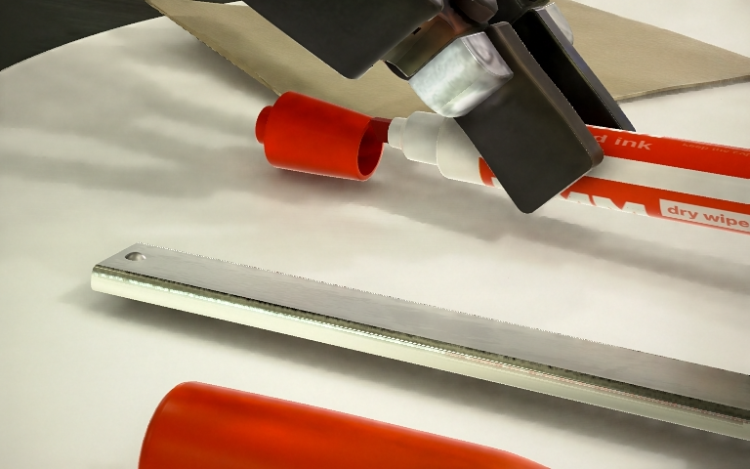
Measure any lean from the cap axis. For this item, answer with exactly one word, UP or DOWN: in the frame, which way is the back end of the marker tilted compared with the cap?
UP
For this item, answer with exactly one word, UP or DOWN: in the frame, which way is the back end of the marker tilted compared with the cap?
UP
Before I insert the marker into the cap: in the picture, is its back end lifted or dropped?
Lifted
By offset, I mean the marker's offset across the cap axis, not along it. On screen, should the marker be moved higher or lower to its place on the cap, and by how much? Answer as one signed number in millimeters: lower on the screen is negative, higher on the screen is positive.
-6 mm
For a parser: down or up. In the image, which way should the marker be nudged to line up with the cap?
down
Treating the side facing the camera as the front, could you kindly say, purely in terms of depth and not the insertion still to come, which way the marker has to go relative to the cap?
Toward the back
